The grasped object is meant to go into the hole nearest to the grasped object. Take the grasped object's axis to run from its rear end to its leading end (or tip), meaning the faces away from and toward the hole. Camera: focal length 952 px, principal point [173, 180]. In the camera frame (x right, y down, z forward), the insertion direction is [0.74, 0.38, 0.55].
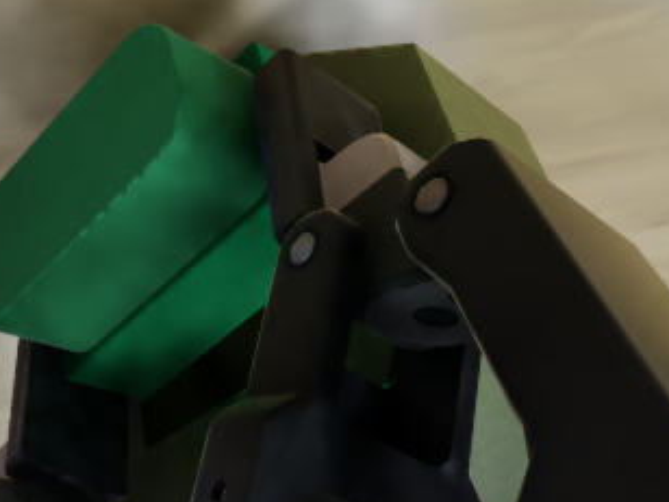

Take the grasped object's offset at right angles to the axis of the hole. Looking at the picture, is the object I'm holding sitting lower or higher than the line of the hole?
higher
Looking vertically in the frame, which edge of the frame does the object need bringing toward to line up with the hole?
The bottom edge
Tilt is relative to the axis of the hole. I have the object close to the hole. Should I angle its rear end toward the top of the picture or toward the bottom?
Top
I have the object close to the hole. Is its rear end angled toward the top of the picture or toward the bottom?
Bottom
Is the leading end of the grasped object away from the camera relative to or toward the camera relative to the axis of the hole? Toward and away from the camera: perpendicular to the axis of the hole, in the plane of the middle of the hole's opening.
away
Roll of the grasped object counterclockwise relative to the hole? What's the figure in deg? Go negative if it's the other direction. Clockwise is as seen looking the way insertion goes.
2
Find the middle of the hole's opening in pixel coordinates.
[249, 298]
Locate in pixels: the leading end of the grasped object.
[233, 245]
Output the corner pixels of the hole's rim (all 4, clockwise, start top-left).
[130, 309], [361, 135], [412, 282], [145, 451]
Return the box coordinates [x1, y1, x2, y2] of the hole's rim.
[130, 135, 412, 451]
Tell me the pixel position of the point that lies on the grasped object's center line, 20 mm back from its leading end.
[150, 214]
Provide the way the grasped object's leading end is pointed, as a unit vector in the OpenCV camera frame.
[0.76, 0.31, 0.56]
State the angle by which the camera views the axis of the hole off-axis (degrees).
49 degrees
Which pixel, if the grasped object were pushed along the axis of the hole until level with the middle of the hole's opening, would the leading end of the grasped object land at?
[253, 256]
